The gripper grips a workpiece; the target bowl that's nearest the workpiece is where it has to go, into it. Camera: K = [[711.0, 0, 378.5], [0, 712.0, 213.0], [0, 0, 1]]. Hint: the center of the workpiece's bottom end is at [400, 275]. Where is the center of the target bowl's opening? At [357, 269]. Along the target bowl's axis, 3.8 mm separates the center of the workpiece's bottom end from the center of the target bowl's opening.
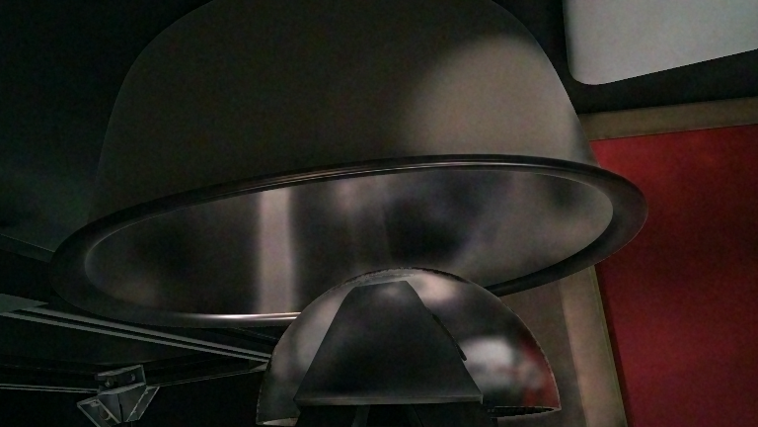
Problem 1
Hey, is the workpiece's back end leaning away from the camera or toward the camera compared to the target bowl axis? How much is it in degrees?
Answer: 1 degree toward
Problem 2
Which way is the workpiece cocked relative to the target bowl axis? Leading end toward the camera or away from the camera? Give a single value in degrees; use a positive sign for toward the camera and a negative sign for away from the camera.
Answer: -1
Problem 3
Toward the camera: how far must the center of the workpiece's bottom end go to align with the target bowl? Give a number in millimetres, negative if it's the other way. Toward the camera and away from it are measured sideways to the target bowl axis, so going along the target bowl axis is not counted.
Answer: -5.3
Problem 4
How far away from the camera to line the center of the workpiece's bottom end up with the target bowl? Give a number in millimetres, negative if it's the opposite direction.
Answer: 5.3
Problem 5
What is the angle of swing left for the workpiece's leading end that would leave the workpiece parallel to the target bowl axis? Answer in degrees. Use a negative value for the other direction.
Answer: 4
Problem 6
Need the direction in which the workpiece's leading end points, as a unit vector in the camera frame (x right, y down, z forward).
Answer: [-0.04, -0.95, 0.32]
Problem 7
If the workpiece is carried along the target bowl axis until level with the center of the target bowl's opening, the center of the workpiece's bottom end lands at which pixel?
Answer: [398, 258]
